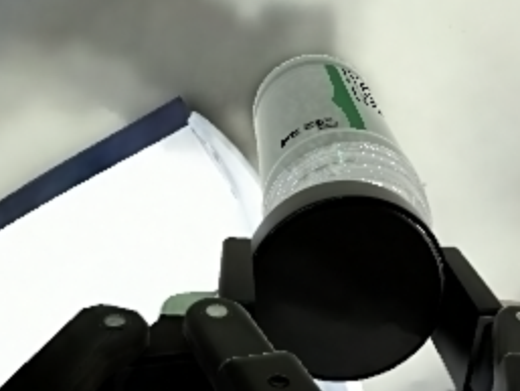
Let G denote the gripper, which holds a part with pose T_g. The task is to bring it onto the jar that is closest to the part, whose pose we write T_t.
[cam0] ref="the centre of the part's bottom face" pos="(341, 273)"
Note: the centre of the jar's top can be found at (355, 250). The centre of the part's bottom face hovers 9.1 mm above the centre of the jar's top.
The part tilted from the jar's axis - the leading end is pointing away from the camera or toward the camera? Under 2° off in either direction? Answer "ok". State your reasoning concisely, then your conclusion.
Leading end at (341, 273)
10 mm back along its center line: (346, 291)
If it were straight, that would be at (347, 297)
The difference has a component of 6.1 px toward the camera
At about 3.24 px/mm, that's 6.1 / 3.24 = 1.9 mm
Its rear end leans asin(1.9 / 10) = 11° that way, so its leading end points away from the camera
Final answer: Away
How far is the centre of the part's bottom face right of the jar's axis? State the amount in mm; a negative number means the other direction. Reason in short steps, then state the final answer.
Leading end at (341, 273), jar at (355, 250)
Gap along the axis ≈ 9.1 mm
Pushed straight on, it lands at (336, 254)
Its miss has a component of 19.3 px left
Scale that way ≈ 3.77 px/mm
Offset = 19.3 / 3.77 = 5.1 mm
Final answer: -5.1
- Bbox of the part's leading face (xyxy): [243, 179, 436, 357]
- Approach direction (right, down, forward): [-0.01, -0.47, 0.88]
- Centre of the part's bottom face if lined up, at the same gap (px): (361, 269)
